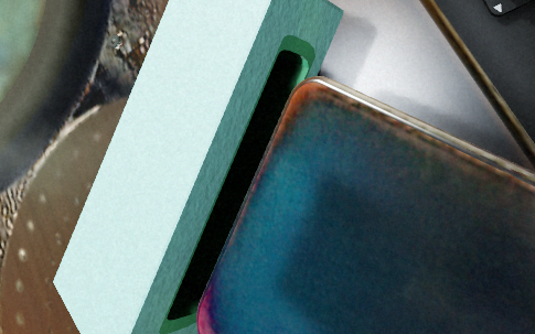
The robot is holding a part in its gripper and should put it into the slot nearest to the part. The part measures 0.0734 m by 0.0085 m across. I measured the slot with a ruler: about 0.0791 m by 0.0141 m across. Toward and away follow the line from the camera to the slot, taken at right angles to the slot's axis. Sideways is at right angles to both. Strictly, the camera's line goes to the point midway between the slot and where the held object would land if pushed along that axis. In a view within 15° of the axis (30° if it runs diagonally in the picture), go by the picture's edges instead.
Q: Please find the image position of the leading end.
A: (252,197)
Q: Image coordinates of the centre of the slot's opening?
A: (241,186)
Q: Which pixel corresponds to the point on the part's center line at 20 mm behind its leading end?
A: (306,243)
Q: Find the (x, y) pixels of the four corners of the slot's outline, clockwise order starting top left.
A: (281,47), (312,60), (206,309), (164,322)
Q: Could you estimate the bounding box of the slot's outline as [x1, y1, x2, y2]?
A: [164, 47, 312, 322]
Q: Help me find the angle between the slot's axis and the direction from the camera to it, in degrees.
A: 53
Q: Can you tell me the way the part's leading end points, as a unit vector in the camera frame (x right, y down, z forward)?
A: [-0.72, -0.33, 0.61]
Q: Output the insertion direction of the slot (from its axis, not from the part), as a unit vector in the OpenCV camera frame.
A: [-0.72, -0.33, 0.61]
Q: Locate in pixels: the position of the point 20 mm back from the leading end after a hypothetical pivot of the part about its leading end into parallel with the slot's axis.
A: (307,242)
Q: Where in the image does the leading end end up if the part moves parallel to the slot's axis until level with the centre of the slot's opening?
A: (235,184)
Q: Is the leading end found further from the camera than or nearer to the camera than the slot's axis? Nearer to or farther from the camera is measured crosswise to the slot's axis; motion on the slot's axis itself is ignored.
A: Nearer
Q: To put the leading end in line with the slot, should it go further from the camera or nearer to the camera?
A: Further
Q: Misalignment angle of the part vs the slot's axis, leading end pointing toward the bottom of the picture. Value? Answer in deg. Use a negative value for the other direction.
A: 0
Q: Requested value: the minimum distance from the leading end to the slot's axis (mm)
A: 2.4
